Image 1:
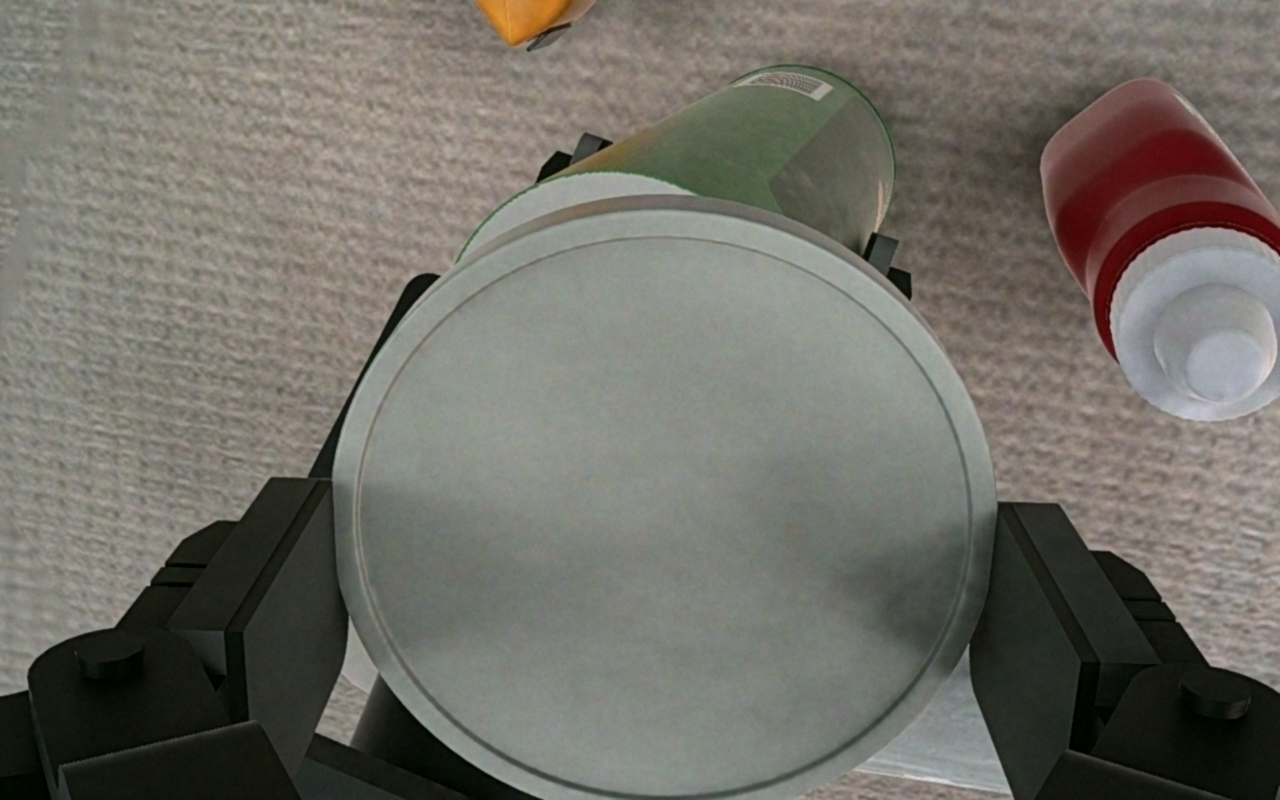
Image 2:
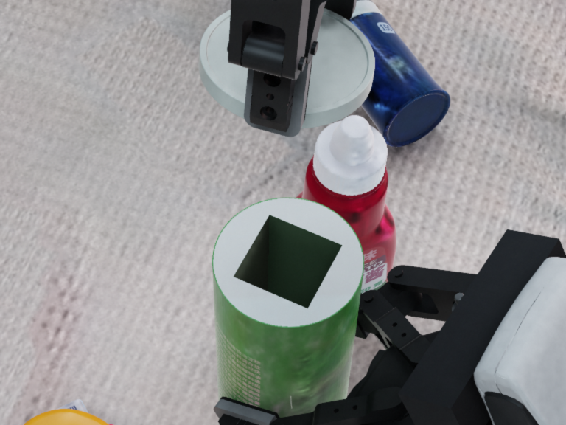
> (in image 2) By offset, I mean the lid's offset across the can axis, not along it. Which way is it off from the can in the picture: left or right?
Left
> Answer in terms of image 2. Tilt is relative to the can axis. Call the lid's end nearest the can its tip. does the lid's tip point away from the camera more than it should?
no
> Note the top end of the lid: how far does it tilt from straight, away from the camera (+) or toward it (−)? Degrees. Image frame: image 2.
11°
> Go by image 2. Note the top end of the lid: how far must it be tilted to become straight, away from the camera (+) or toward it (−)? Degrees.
-11°
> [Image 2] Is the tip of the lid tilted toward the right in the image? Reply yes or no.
no
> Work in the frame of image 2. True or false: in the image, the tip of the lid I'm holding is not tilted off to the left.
False
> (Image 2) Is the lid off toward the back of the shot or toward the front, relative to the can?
Toward the back
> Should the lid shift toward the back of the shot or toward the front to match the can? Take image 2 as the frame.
Toward the front
